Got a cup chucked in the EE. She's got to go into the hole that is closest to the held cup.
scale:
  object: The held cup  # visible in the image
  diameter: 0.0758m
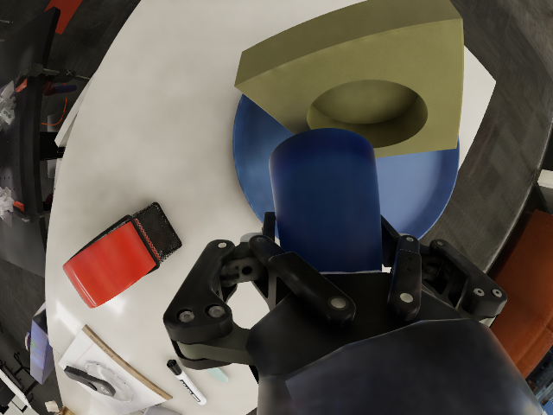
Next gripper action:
Swing the cup's tail end 8 degrees left and 10 degrees away from the camera, pivoting on its leading end. Move the cup 0.032 m right and 0.029 m toward the camera. Then slide it straight in.
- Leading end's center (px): x=322, y=163
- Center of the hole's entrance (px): x=368, y=121
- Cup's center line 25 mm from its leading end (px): x=326, y=194
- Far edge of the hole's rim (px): x=364, y=148
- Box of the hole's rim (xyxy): [306, 79, 427, 148]
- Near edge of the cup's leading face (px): x=314, y=128
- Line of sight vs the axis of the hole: 57 degrees
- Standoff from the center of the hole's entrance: 0.016 m
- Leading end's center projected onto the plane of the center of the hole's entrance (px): x=322, y=143
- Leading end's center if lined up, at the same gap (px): x=370, y=143
